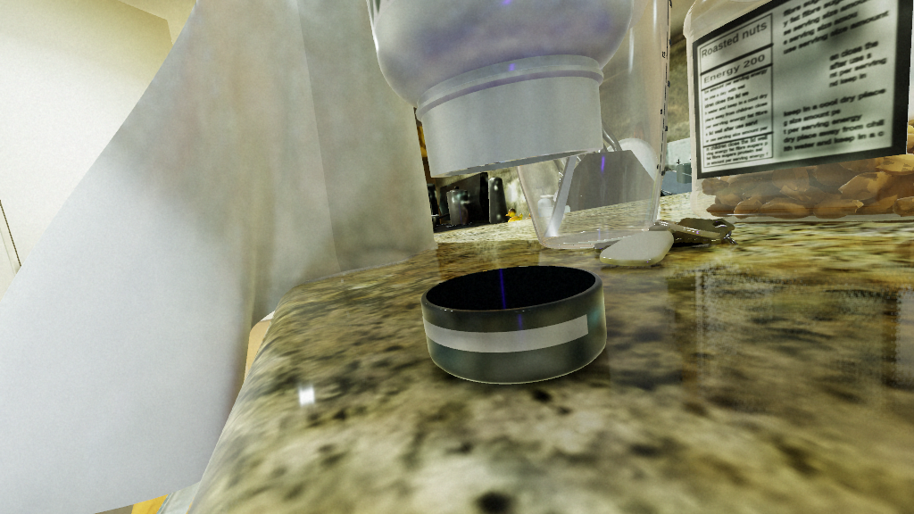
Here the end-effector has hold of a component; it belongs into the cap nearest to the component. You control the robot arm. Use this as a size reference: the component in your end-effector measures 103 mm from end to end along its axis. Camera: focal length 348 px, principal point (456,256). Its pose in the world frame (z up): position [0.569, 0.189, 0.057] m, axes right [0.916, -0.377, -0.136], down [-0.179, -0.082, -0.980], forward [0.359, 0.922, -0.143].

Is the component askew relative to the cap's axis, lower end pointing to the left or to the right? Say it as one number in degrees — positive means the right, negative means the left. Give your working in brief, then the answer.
Lower end at (513,164)
30 mm back along its center line: (494,14)
If it were straight, that would be at (497,17)
The difference has a component of 2.0 px to the left
At about 4.95 px/mm, that's 2.0 / 4.95 = 0.4 mm
Its tail end leans asin(0.4 / 30) = 1° that way, so its lower end points to the right
Final answer: 1
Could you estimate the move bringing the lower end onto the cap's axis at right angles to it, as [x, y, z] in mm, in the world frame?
[-5.0, -0.1, 0.0]
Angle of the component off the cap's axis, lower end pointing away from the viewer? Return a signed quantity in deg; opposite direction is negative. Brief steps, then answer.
If it were straight, the component would be seen about 95° from end-on
It's seen about 92° from end-on
Its tail end leans 95 - 92 = 3° toward the viewer, so its lower end points away from the viewer
Final answer: 3
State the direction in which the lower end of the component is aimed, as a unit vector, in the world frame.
[0.04, 0.04, -1.00]
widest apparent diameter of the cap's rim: 170 px
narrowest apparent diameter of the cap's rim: 41 px
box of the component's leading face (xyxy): [431, 147, 603, 177]
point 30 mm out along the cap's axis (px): (491,148)
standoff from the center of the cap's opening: 26.2 mm
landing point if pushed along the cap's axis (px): (525,279)
